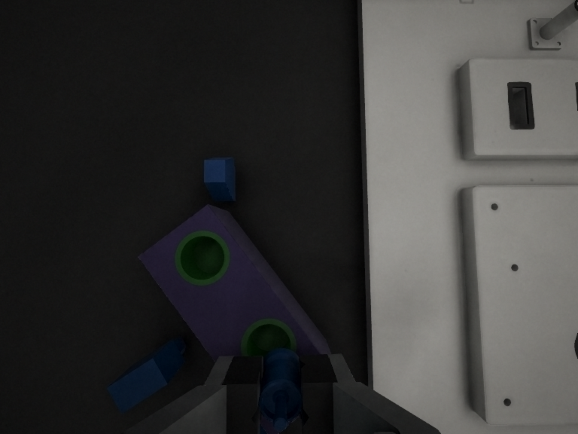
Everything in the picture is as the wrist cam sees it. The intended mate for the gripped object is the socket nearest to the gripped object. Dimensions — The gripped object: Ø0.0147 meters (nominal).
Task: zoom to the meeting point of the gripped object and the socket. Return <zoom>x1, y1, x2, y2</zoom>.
<zoom>200, 284, 350, 434</zoom>
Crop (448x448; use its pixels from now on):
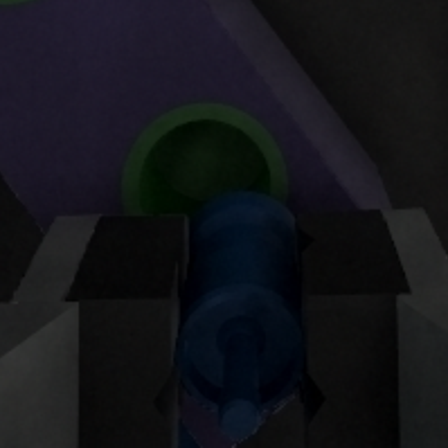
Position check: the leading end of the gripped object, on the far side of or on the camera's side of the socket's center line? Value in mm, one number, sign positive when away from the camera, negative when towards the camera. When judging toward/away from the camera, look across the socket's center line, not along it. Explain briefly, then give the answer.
Leading end at (243, 247), socket at (204, 187)
Gap along the axis ≈ 5.5 mm
Pushed straight in, it lands at (243, 222)
Its miss has a component of 32.1 px away from the camera
Scale that way ≈ 8.03 px/mm
Offset = 32.1 / 8.03 = 4.0 mm
Final answer: 4.0
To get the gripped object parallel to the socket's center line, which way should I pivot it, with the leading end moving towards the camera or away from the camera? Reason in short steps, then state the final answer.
Leading end at (243, 247)
20 mm back along its center line: (239, 398)
If it were straight, that would be at (239, 376)
The difference has a component of 22.2 px away from the camera
At about 11.5 px/mm, that's 22.2 / 11.5 = 1.9 mm
Its rear end leans asin(1.9 / 20) = 5° that way, so its leading end points towards the camera
Final answer: Away
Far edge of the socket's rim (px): (199, 256)
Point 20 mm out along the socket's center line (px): (190, 288)
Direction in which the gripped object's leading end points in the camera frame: [-0.02, -0.03, 1.00]
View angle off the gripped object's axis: 35 deg
